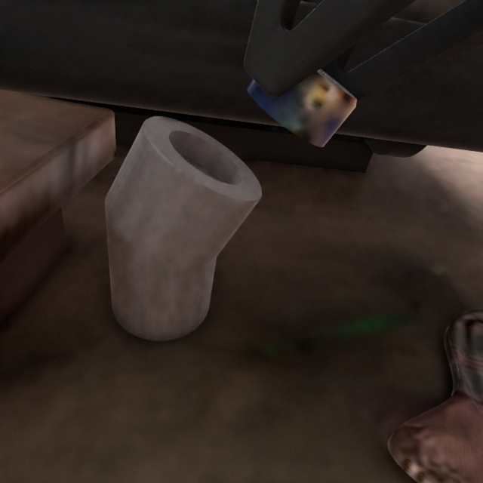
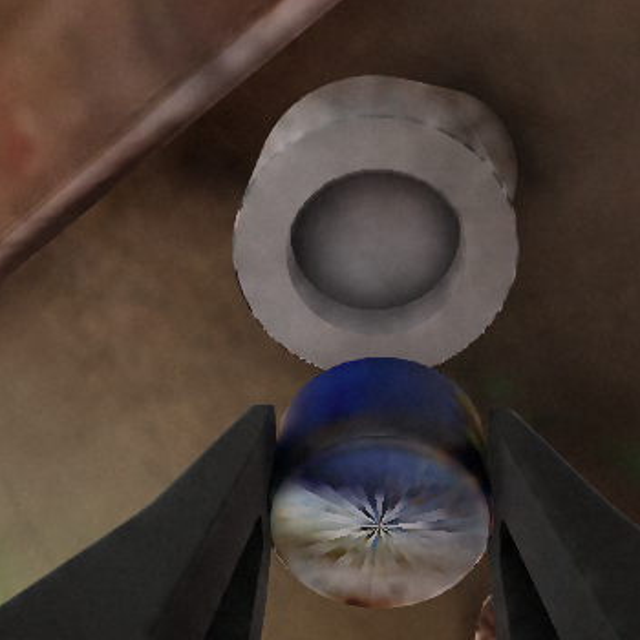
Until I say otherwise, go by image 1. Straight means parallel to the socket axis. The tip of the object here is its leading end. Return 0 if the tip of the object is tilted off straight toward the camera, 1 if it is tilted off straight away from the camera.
1
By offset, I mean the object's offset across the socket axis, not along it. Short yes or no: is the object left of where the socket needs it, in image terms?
No
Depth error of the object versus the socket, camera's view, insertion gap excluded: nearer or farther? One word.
nearer
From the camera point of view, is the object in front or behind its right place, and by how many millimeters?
In front, 10.0 mm
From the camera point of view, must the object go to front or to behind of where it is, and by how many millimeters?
To behind, 10.0 mm
